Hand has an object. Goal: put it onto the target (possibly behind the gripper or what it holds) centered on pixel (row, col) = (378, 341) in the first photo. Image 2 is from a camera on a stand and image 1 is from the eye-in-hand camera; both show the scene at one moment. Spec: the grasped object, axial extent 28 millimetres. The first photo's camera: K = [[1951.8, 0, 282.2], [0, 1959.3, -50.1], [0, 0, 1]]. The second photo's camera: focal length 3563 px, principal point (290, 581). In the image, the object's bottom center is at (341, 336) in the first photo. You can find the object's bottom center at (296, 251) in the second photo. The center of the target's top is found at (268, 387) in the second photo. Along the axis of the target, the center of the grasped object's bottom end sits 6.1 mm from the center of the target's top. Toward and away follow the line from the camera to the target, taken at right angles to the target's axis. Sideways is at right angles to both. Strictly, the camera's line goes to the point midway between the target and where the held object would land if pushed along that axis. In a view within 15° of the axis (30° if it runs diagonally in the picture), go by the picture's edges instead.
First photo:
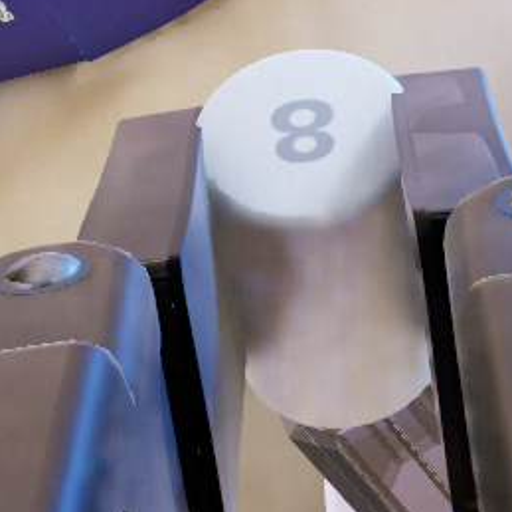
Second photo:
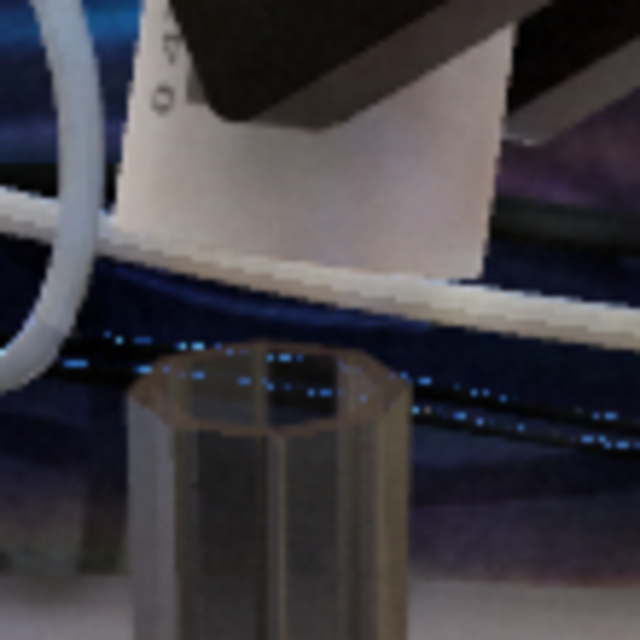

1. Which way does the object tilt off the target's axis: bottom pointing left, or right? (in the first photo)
left

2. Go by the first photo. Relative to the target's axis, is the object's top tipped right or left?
right
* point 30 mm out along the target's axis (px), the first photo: (189, 197)
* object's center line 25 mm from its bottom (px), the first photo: (307, 152)
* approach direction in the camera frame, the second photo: [0.00, 0.91, 0.41]
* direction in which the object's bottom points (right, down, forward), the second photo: [-0.14, 0.98, 0.15]
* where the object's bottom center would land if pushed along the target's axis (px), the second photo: (296, 371)
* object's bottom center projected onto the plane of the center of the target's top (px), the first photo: (368, 370)
